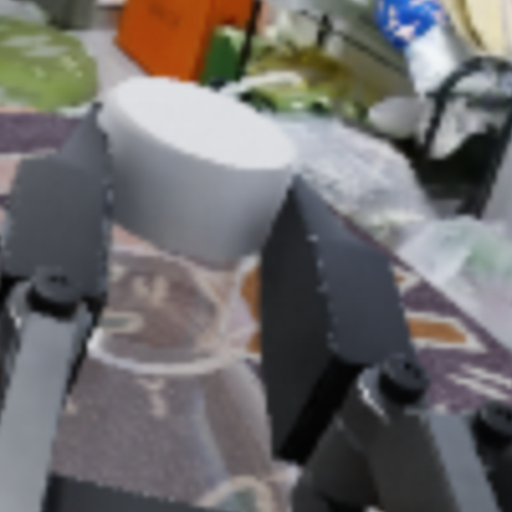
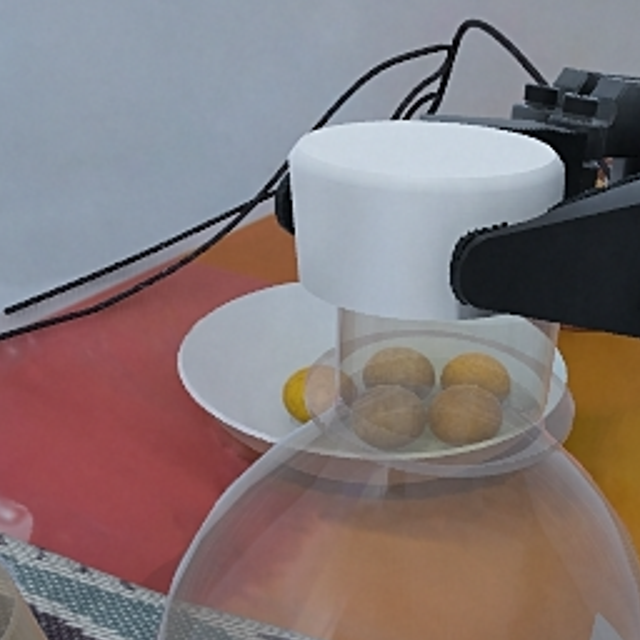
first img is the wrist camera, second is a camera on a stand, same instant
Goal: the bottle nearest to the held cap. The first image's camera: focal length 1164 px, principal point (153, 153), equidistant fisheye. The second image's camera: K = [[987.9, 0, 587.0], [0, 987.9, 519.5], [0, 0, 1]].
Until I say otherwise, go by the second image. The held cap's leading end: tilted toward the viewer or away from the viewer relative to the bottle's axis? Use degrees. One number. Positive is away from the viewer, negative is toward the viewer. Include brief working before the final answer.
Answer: If it were straight, the held cap would be seen about 67° from end-on
It's seen about 72° from end-on
Its top leans 72 - 67 = 5° away from the viewer, so its leading end points toward the viewer
Answer: -5
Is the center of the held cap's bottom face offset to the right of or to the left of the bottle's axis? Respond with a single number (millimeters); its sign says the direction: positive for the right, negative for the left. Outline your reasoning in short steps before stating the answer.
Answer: Leading end at (431, 274), bottle at (443, 384)
Gap along the axis ≈ 16.5 mm
Pushed straight on, it lands at (422, 387)
Its miss has a component of 20.5 px to the left
Scale that way ≈ 7.38 px/mm
Offset = 20.5 / 7.38 = 2.8 mm
Answer: -2.8
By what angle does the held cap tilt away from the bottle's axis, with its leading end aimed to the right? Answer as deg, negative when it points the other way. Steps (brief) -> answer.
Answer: Leading end at (431, 274)
10 mm back along its center line: (430, 193)
If it were straight, that would be at (437, 196)
The difference has a component of 7.4 px to the left
At about 8.4 px/mm, that's 7.4 / 8.4 = 0.9 mm
Its top leans asin(0.9 / 10) = 5° that way, so its leading end points to the right
Answer: 5
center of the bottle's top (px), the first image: (148, 297)
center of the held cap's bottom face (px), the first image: (173, 204)
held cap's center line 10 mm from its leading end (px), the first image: (194, 151)
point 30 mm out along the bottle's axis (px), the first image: (187, 136)
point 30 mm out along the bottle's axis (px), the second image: (463, 166)
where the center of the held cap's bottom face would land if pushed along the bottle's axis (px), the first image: (152, 289)
